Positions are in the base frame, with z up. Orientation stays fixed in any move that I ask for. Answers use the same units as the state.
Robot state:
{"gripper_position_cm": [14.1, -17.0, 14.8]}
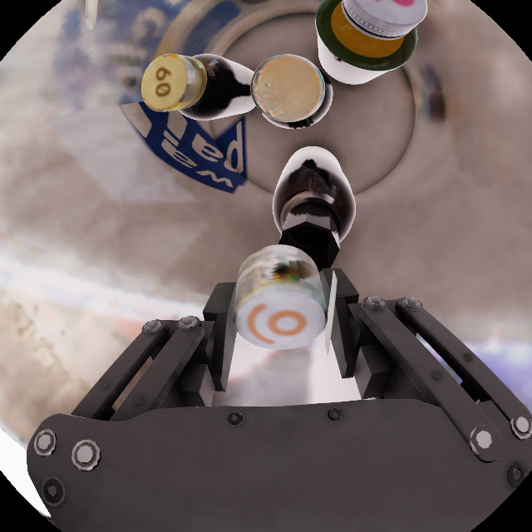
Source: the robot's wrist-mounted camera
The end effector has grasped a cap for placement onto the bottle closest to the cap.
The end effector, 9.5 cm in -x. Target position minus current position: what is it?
[-9.5, 0.0, 0.0]

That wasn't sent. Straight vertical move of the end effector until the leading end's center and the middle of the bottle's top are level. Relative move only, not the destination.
[0.0, 0.0, -1.6]
